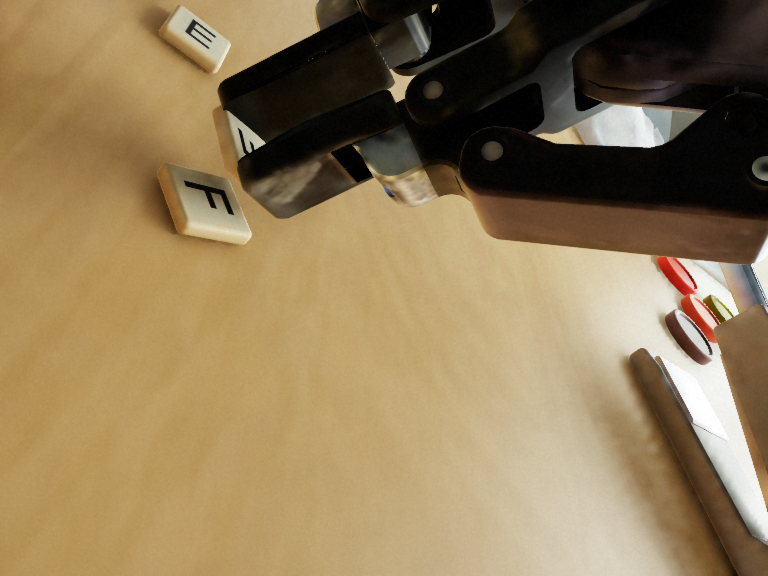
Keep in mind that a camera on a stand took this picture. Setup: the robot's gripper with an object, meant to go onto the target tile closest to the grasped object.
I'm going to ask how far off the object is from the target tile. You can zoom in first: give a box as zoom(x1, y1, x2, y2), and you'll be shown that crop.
zoom(120, 80, 310, 270)
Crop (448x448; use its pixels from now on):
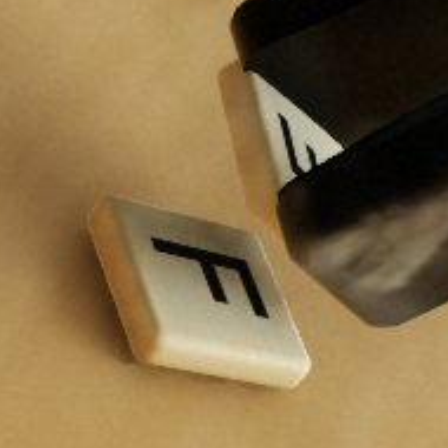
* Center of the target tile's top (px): (211, 279)
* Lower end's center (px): (281, 188)
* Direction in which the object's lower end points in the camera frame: [-0.88, 0.42, 0.24]
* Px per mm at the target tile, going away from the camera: 5.6
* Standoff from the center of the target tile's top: 7.1 mm
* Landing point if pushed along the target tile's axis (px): (242, 235)

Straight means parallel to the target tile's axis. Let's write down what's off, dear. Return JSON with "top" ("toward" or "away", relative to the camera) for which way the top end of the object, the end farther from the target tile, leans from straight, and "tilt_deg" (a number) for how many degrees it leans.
{"top": "away", "tilt_deg": 9}

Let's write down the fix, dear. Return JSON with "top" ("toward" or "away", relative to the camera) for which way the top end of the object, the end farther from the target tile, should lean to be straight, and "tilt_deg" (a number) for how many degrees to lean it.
{"top": "toward", "tilt_deg": 9}

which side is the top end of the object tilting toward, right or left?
right

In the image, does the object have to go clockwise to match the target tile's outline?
No.

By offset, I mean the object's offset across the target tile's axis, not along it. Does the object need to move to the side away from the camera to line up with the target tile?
No

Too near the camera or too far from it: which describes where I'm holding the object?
Too far from it.
